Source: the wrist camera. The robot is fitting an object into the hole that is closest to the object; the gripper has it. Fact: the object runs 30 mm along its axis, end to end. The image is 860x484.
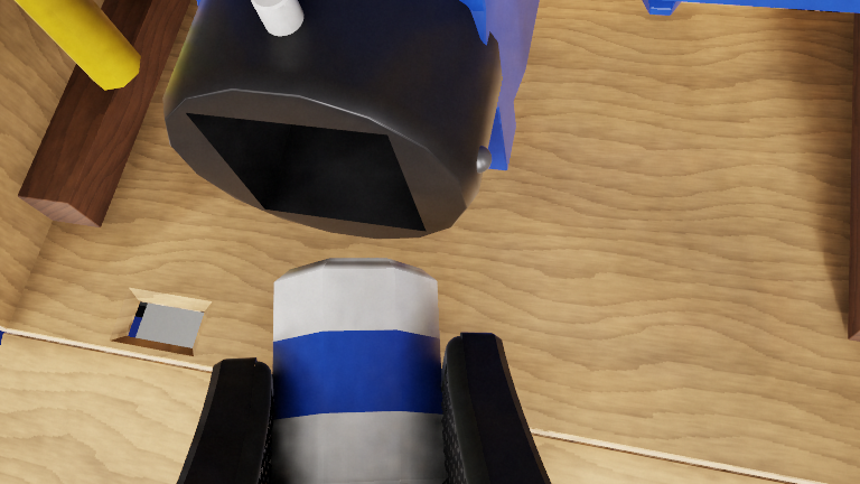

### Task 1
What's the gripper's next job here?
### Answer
Swing the object's rear end 15.0 degrees left, pivoting on its leading end. Shift the object 9.0 mm left. Then slide it straight in.
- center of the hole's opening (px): [317, 177]
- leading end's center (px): [355, 276]
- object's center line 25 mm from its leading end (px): [357, 459]
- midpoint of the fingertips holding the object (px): [357, 395]
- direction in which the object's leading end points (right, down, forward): [-0.04, -0.95, 0.30]
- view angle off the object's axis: 74.7 degrees
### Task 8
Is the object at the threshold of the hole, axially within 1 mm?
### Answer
no
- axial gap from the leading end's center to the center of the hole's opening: 12.7 mm
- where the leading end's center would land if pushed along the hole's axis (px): [376, 196]
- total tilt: 15.0 degrees
